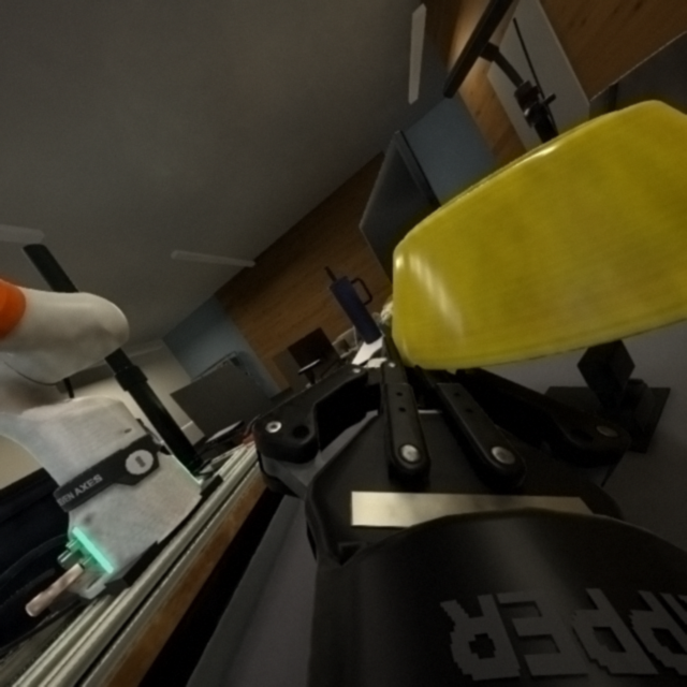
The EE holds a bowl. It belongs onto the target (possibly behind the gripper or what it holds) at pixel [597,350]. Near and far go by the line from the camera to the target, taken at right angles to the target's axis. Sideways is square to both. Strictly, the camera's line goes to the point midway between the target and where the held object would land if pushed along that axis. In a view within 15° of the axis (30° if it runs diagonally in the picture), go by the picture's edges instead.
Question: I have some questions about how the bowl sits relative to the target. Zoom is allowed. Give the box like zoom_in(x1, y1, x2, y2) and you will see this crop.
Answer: zoom_in(287, 120, 687, 520)
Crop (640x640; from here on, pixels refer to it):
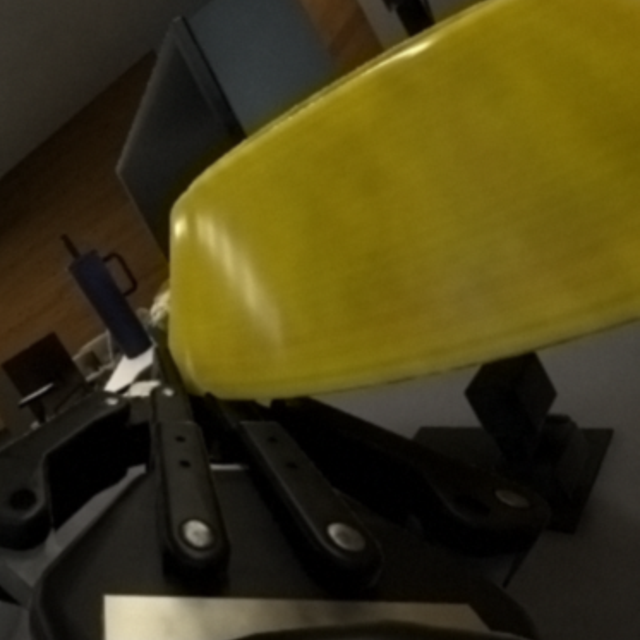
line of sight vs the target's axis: 62°
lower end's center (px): (387, 285)
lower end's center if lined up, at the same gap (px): (433, 251)
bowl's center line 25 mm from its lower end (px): (363, 223)
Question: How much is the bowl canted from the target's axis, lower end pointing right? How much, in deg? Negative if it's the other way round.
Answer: -7
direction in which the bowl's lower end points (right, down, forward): [0.43, 0.89, 0.12]
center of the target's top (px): (497, 369)
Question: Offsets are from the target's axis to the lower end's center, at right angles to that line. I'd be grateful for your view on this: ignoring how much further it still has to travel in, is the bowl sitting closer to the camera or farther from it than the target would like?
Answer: closer
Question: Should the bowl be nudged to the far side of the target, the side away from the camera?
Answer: Yes
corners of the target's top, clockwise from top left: (486, 352), (533, 346), (509, 388), (461, 391)
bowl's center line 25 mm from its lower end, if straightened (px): (355, 228)
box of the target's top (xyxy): [461, 346, 533, 391]
